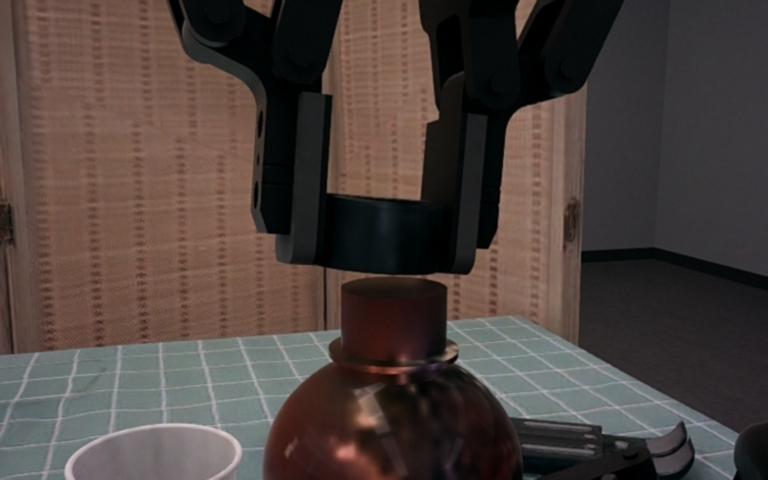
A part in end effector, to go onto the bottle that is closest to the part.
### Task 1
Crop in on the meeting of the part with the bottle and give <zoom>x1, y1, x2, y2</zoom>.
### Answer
<zoom>260, 110, 510, 360</zoom>
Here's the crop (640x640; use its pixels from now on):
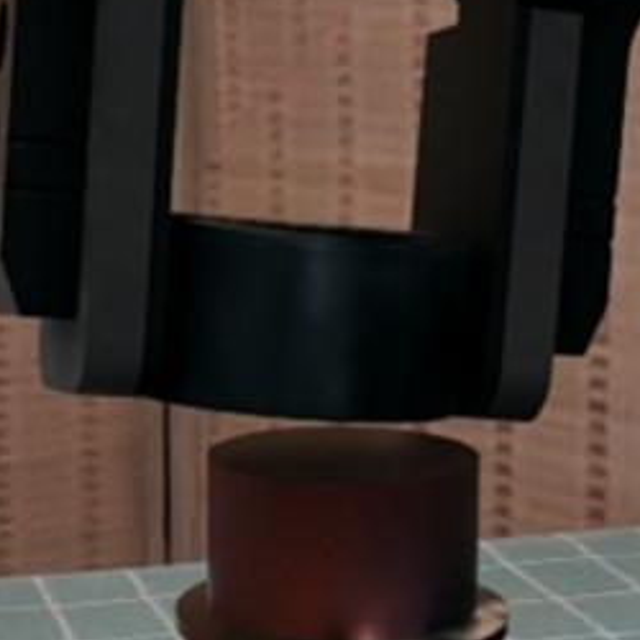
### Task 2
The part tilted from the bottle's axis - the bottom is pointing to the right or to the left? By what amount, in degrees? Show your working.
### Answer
Bottom at (289, 401)
10 mm back along its center line: (297, 293)
If it were straight, that would be at (289, 294)
The difference has a component of 8.2 px to the right
At about 10.87 px/mm, that's 8.2 / 10.87 = 0.8 mm
Its rear end leans asin(0.8 / 10) = 5° that way, so its bottom points to the left
So: 5° left
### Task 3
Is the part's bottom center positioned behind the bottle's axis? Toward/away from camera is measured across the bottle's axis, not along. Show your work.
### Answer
Bottom at (289, 401), bottle at (343, 453)
Gap along the axis ≈ 4.4 mm
Pushed straight on, it lands at (288, 447)
Its miss has a component of 4.8 px away from the viewer
Scale that way ≈ 2.36 px/mm
Offset = 4.8 / 2.36 = 2.0 mm
So: yes
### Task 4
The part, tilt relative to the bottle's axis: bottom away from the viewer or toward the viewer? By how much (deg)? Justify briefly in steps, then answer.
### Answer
Bottom at (289, 401)
10 mm back along its center line: (297, 293)
If it were straight, that would be at (289, 294)
The difference has a component of 1.4 px away from the viewer
At about 1.54 px/mm, that's 1.4 / 1.54 = 0.9 mm
Its rear end leans asin(0.9 / 10) = 5° that way, so its bottom points toward the viewer
So: 5° toward
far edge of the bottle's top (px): (342, 425)
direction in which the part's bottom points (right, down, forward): [-0.08, 0.99, 0.07]
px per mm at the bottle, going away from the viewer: 2.4
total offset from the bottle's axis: 5.5 mm
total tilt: 7°
